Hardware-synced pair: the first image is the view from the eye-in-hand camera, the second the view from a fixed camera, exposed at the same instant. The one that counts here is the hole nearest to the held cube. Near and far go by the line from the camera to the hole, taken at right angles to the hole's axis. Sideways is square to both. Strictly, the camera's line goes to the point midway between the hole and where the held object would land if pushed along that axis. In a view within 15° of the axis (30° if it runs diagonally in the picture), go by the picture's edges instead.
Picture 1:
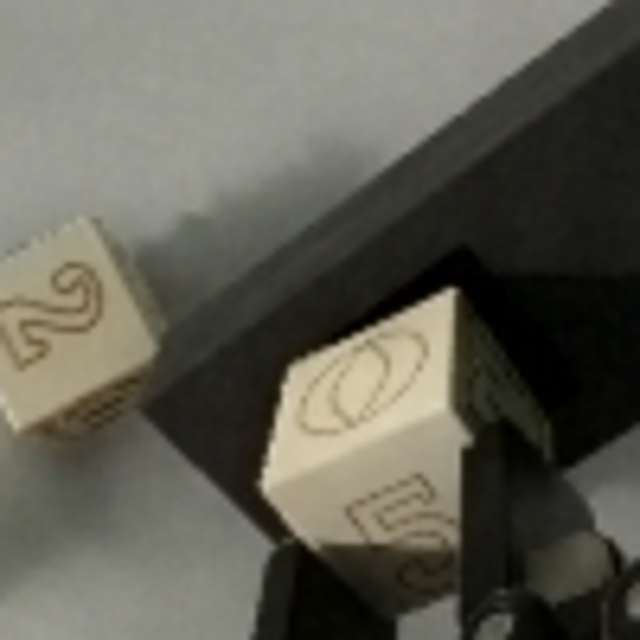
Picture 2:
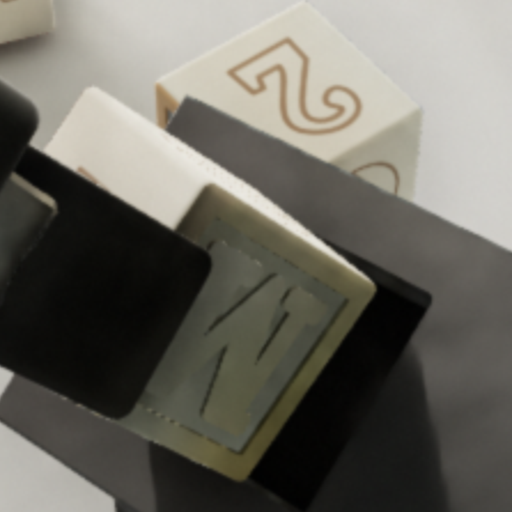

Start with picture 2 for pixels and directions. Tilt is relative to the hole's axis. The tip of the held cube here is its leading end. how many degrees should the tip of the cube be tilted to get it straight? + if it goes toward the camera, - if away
-5°

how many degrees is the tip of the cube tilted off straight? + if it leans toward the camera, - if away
+5°

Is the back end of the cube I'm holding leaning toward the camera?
No.

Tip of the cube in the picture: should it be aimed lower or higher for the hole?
lower

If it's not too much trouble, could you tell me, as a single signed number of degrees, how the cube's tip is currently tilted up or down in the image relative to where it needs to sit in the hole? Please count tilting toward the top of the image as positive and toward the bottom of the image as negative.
+2°

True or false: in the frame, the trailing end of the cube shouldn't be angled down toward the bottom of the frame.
True

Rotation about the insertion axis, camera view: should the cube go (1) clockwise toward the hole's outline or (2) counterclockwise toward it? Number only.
2

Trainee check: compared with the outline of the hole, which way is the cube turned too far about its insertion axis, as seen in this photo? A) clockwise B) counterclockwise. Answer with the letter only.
A

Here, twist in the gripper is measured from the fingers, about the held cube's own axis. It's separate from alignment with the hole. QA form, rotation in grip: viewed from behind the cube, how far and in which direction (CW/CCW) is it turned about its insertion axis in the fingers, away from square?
7° CW

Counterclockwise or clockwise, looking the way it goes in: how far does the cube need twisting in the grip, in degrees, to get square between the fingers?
counterclockwise, 7 degrees

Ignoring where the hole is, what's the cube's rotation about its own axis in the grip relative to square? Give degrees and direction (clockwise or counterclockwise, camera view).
7° clockwise

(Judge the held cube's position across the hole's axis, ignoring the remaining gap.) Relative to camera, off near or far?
Far
